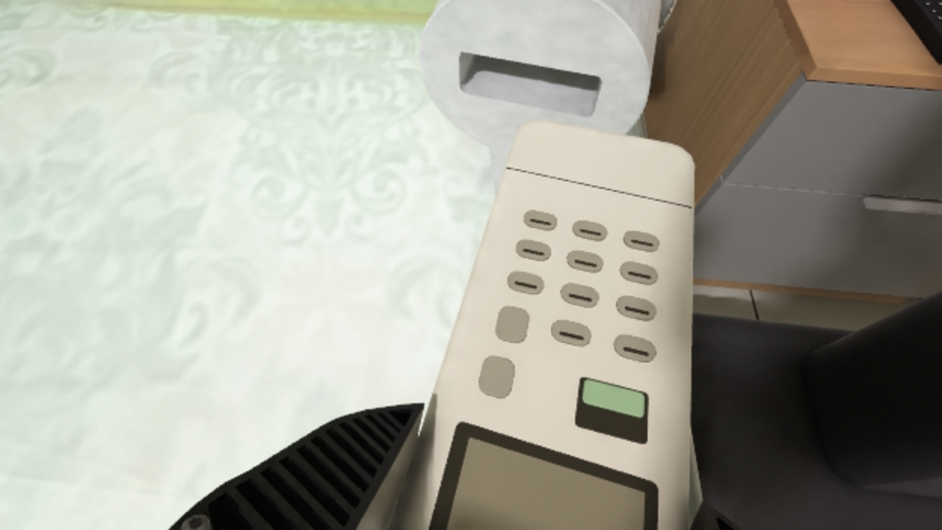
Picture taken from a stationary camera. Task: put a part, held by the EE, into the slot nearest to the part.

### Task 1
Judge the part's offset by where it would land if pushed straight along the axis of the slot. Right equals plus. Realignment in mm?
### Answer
-32.2 mm

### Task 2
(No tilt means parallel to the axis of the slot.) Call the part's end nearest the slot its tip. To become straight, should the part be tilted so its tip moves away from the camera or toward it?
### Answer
It should be tilted so its tip moves toward the camera.

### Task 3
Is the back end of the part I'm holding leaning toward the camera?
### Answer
Yes.

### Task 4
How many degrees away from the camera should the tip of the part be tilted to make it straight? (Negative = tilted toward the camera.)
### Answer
-5°

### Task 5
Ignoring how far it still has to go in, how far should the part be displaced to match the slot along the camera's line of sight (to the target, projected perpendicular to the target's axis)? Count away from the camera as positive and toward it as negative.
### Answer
+13.9 mm
